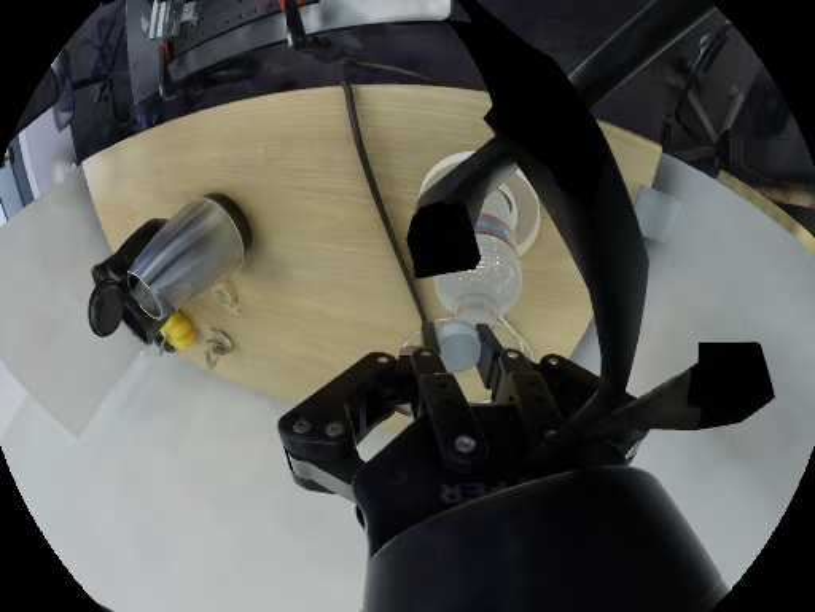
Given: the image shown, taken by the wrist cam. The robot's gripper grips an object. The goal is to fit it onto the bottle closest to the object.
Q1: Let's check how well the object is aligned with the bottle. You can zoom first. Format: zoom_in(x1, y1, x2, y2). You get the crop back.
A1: zoom_in(380, 240, 540, 400)
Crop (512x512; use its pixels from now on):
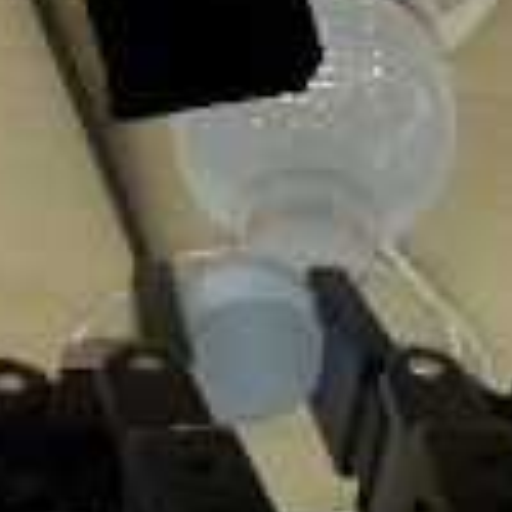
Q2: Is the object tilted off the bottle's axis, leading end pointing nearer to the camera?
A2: No
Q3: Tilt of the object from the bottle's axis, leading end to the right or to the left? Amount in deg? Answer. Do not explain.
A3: Left, 14°
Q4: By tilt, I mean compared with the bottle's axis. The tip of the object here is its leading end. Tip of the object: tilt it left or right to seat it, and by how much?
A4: Right by 14°
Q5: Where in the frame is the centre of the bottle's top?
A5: (303, 272)
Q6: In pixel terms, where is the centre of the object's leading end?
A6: (238, 328)
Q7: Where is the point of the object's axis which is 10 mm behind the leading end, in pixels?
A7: (247, 359)
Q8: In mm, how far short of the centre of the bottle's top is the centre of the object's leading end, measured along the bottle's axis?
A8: 13.7 mm
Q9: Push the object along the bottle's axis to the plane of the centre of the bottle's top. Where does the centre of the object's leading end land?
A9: (246, 274)
